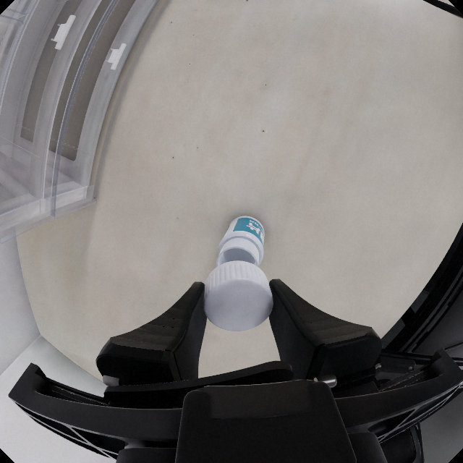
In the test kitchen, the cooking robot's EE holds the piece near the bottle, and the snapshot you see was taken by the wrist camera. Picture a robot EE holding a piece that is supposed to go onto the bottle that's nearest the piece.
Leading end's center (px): (236, 288)
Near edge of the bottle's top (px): (241, 247)
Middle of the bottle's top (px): (237, 265)
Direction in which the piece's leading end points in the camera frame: [-0.05, -0.34, 0.94]
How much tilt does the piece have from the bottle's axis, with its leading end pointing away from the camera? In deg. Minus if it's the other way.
3
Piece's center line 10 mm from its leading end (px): (237, 298)
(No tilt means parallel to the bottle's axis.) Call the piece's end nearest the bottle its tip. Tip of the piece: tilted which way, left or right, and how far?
11° to the left
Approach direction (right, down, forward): [0.16, -0.34, 0.93]
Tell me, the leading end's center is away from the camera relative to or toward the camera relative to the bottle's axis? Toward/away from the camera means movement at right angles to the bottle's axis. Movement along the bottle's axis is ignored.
Toward
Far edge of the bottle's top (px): (232, 282)
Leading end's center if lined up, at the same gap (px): (228, 296)
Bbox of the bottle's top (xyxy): [216, 246, 257, 283]
